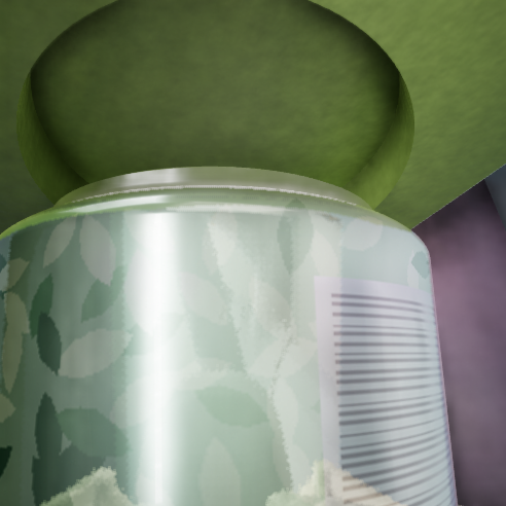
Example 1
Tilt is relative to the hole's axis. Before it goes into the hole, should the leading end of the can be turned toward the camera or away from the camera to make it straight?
away
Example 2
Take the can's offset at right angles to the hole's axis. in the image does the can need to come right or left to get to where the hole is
right
